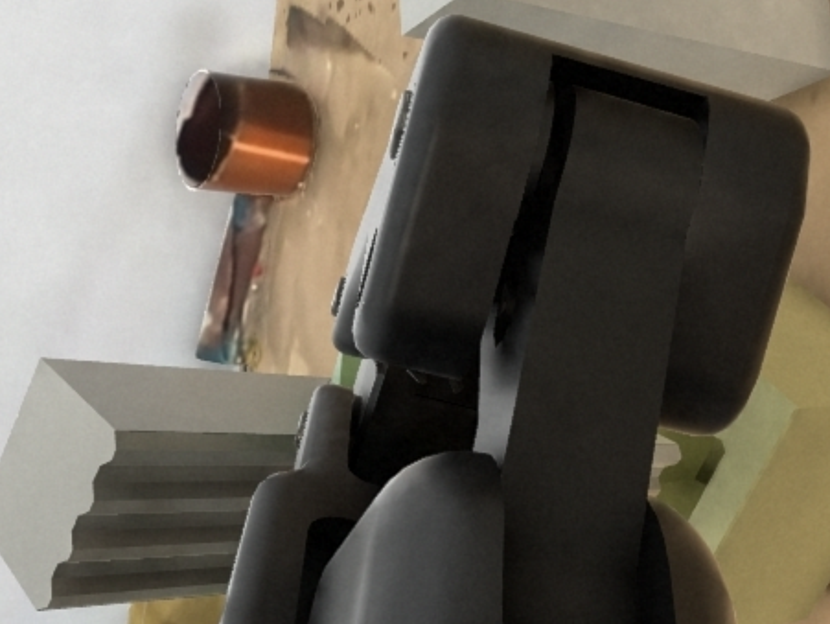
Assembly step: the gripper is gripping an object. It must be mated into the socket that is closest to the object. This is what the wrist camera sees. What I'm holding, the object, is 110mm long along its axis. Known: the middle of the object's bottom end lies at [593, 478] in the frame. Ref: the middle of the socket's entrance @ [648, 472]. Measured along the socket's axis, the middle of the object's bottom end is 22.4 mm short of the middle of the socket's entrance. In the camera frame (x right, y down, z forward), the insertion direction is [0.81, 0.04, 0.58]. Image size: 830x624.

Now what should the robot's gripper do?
Swing the object's rear end 4° down in the image and 8° farther from the camera, pivoting on its leading end. Shift the object 7 mm farther from the camera. Then slide it straight in.
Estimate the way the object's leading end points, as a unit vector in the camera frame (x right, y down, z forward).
[0.73, 0.15, 0.66]
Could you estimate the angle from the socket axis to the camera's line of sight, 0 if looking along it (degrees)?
45
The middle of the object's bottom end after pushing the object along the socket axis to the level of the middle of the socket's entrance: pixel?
[672, 469]
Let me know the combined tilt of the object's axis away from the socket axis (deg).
9
